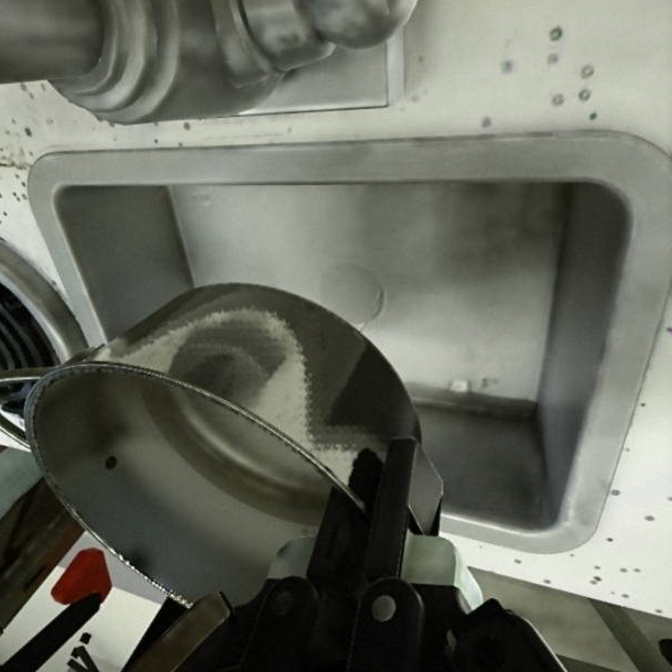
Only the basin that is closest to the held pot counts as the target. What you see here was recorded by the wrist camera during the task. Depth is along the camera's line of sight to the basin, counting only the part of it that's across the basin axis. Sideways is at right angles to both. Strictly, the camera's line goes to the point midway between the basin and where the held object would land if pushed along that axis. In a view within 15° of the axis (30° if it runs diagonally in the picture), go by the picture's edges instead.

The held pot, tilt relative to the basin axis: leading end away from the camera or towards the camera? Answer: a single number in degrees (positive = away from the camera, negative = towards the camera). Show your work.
If it were straight, the held pot would be seen about 48° from end-on
It's seen about 51° from end-on
Its rear end leans 51 - 48 = 3° away from the camera, so its leading end points towards the camera
So: -3
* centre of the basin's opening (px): [302, 364]
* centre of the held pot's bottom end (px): [282, 400]
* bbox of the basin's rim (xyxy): [42, 179, 646, 541]
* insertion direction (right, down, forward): [0.35, -0.52, 0.78]
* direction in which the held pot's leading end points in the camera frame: [0.37, -0.55, 0.75]
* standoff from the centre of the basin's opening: 24.0 mm
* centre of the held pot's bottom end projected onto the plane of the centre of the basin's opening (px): [304, 365]
